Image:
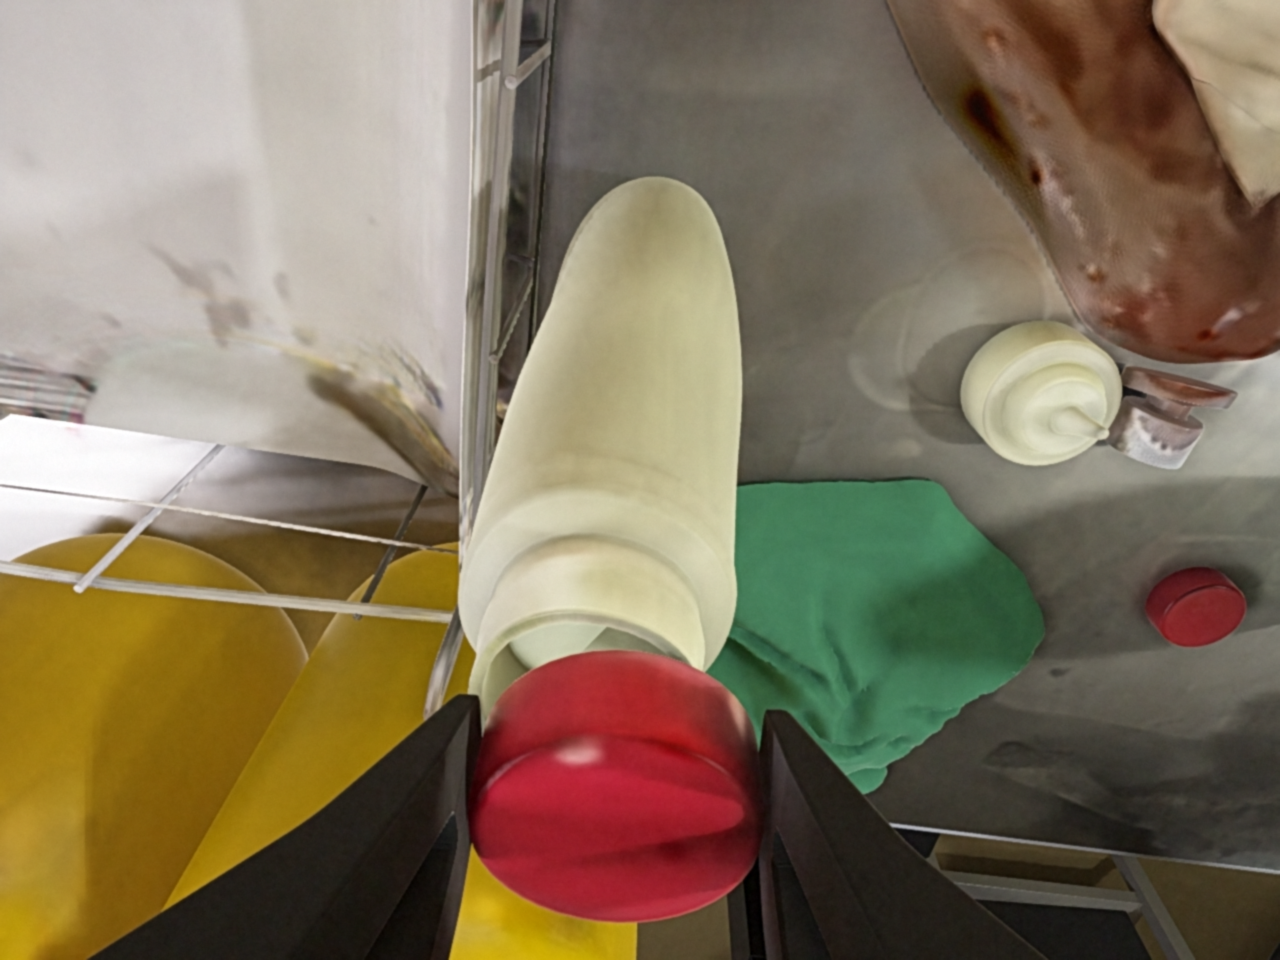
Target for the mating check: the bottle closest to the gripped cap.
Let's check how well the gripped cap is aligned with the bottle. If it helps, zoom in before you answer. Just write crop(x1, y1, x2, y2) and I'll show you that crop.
crop(340, 360, 940, 960)
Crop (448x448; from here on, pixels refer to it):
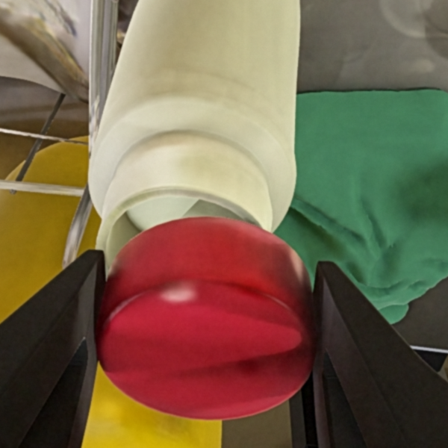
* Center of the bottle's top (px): [182, 257]
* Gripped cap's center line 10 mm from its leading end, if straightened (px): [206, 338]
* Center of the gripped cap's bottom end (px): [209, 293]
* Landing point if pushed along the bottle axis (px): [209, 283]
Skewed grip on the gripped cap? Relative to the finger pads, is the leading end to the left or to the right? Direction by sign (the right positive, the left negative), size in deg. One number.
0
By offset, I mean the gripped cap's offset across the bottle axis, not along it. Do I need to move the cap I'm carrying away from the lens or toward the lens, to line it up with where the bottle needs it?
I need to move it toward the lens.
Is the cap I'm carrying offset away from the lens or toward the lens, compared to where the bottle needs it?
It's offset away from the lens.
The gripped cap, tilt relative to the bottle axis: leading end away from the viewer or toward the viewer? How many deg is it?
Toward, 1°
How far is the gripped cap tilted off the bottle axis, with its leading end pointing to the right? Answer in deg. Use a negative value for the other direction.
0
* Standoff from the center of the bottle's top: 2.3 mm
